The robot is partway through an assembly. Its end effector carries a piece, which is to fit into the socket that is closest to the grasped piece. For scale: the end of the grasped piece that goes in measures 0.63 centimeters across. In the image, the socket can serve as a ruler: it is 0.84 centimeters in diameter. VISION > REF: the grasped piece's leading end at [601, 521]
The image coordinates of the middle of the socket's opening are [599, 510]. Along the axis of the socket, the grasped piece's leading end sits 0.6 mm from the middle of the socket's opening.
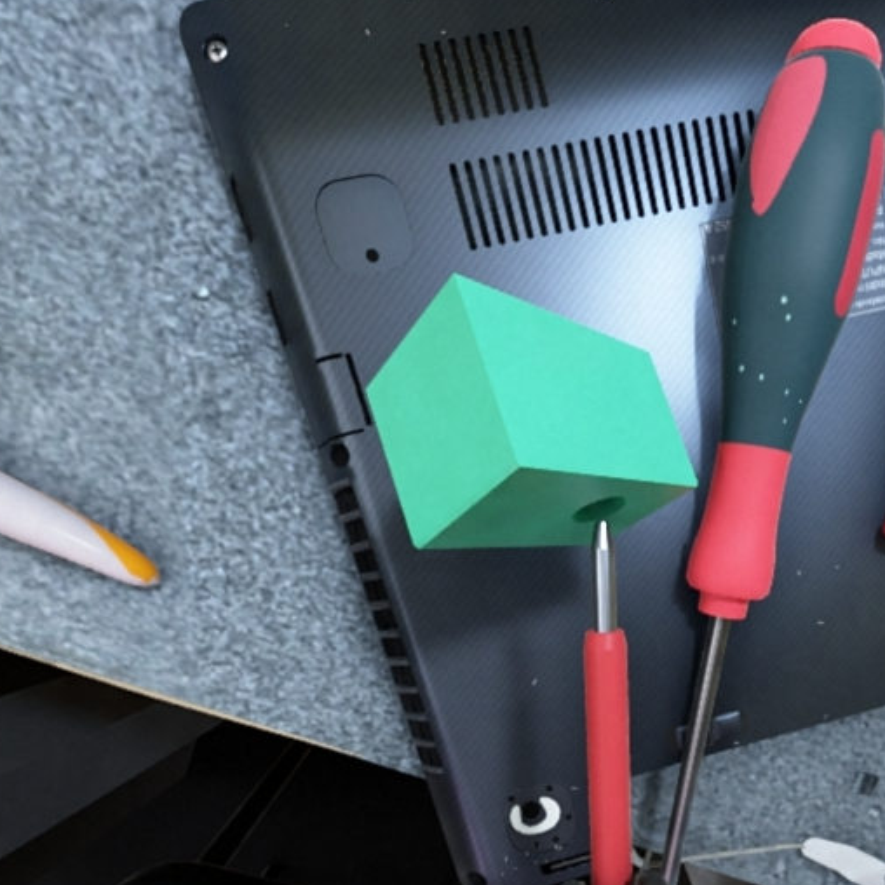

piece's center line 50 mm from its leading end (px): [610, 832]
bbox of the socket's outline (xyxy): [571, 496, 627, 522]
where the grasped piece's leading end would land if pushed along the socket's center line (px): [600, 517]
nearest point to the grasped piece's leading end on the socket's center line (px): [600, 514]
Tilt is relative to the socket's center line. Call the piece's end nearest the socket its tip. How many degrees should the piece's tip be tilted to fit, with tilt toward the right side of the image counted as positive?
-17.8°
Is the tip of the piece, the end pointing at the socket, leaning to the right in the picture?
Yes
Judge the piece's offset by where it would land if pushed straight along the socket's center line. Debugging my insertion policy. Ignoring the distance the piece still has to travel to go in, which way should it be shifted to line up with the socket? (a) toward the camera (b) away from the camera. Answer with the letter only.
a
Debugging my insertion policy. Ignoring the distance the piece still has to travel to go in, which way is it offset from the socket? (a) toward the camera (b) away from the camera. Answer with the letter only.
b
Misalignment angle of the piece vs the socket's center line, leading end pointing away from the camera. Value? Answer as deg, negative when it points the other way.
-15.9
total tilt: 23.7°
